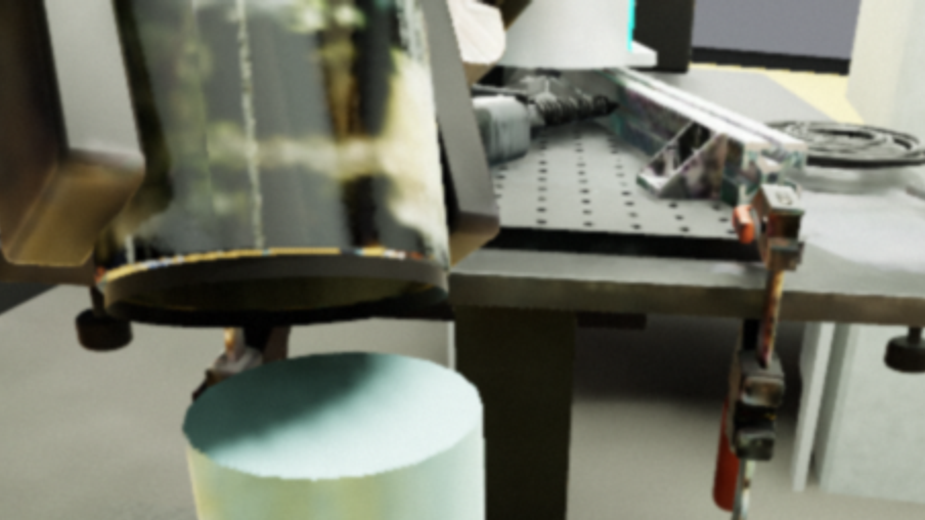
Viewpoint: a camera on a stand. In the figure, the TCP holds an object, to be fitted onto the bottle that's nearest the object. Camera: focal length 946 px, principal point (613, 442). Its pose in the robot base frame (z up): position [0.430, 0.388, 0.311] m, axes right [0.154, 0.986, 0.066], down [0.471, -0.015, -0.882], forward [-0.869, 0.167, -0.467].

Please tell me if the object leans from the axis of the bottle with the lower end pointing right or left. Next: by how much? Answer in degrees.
1.5° right
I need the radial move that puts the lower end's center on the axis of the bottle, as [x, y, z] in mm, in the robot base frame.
[7.0, 5.6, 0.0]
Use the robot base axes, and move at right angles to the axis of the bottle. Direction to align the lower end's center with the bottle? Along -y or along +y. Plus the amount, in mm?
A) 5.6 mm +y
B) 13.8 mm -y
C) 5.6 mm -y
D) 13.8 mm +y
A
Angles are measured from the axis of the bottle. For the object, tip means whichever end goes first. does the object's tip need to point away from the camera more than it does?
yes
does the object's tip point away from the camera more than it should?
no
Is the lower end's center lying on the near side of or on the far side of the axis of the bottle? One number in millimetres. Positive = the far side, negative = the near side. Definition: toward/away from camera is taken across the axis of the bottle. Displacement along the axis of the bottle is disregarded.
7.8
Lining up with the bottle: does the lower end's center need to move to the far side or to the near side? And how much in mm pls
7.8 mm to the near side
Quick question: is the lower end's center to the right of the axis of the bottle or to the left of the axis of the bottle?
left
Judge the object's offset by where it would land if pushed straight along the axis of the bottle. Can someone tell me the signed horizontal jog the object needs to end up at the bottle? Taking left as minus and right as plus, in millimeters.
+4.5 mm
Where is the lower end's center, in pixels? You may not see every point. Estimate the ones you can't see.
(286, 308)
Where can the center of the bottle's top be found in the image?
(337, 405)
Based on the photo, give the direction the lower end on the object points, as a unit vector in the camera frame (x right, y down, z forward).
[0.11, 0.99, 0.02]
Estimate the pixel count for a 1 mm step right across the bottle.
9.3
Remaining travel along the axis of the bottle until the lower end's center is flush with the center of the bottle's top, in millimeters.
8.8 mm
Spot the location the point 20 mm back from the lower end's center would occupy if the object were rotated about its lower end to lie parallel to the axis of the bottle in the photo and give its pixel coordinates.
(268, 124)
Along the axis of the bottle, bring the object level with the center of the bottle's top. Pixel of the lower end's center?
(294, 379)
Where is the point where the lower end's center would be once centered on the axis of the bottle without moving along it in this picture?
(331, 331)
